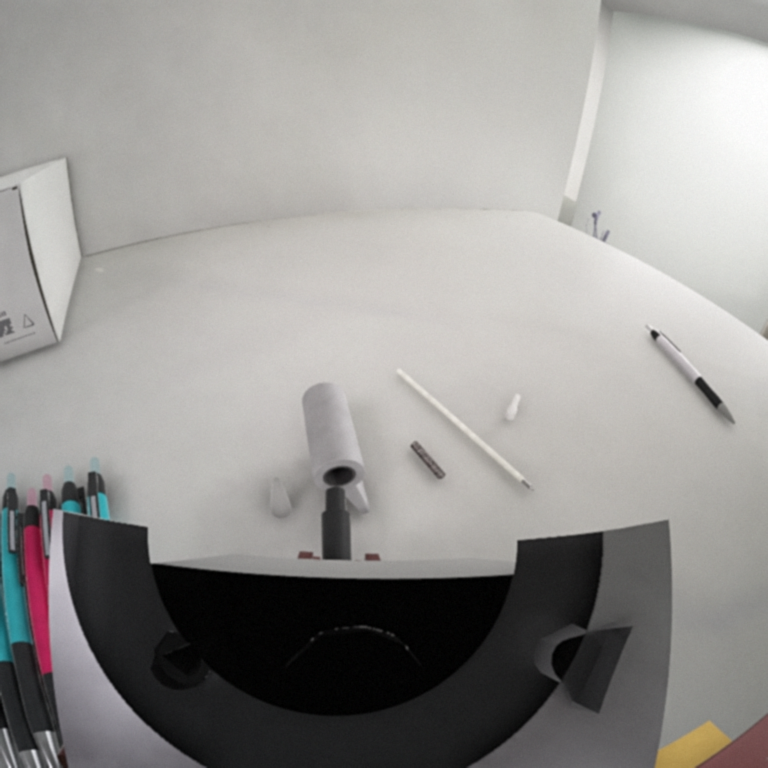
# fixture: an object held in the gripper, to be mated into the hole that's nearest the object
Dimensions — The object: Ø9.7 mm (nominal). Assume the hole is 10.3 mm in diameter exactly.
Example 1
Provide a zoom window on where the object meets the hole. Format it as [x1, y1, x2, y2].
[250, 420, 410, 580]
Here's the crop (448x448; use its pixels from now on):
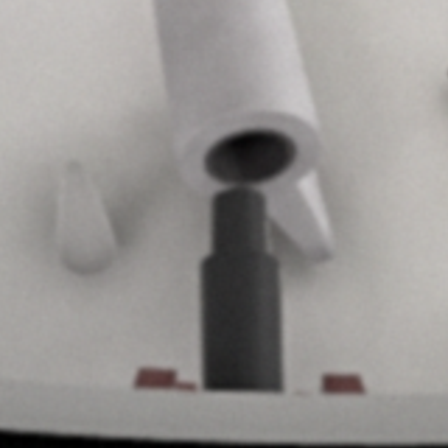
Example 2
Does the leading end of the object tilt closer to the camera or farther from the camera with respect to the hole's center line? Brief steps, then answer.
If it were straight, the object would be seen about 55° from end-on
It's seen about 59° from end-on
Its rear end leans 59 - 55 = 4° farther from the camera, so its leading end points closer to the camera
So: Closer
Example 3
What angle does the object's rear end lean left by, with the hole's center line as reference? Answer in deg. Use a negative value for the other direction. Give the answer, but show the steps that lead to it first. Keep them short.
Leading end at (238, 202)
20 mm back along its center line: (242, 355)
If it were straight, that would be at (269, 346)
The difference has a component of 29.1 px left
At about 9.11 px/mm, that's 29.1 / 9.11 = 3.2 mm
Its rear end leans asin(3.2 / 20) = 9° that way, so its leading end points right
So: 9
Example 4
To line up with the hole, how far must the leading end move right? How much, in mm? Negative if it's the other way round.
2.6
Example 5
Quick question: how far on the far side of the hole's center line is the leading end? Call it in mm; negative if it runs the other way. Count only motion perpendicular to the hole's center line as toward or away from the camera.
-5.4
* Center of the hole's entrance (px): (250, 158)
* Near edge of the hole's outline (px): (245, 133)
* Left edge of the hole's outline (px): (211, 165)
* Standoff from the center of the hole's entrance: 10.3 mm
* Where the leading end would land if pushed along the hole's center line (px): (225, 136)
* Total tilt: 10°
